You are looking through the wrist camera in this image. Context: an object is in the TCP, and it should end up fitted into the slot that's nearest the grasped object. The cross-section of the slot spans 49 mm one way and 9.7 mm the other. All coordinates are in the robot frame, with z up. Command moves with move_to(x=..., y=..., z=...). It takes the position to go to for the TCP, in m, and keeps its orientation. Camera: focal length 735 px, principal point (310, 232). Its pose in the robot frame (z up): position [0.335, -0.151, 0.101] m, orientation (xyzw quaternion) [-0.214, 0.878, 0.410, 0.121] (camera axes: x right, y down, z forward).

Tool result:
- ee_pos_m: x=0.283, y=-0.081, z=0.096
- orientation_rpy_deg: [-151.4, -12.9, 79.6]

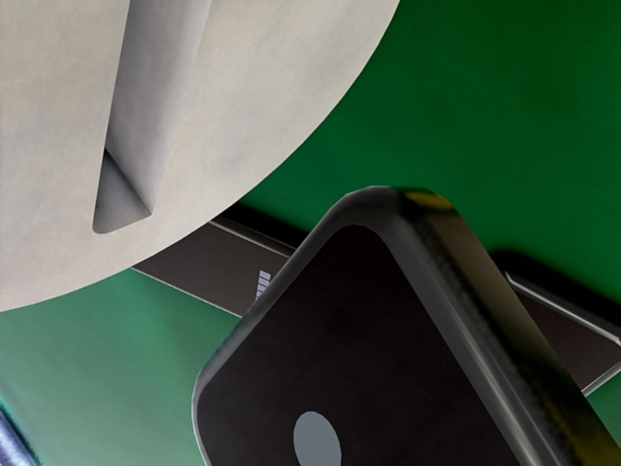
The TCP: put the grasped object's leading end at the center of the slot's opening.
move_to(x=0.305, y=-0.092, z=0.090)
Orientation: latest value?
[-151.4, -12.9, 79.6]
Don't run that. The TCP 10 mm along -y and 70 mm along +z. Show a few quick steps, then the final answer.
Now at x=0.283, y=-0.081, z=0.096
Move by x=0.000, y=-0.010, z=0.070
x: 0.283 + 0.000 = 0.283
y: -0.081 - 0.010 = -0.091
z: 0.096 + 0.070 = 0.166
Answer: move_to(x=0.283, y=-0.091, z=0.166)
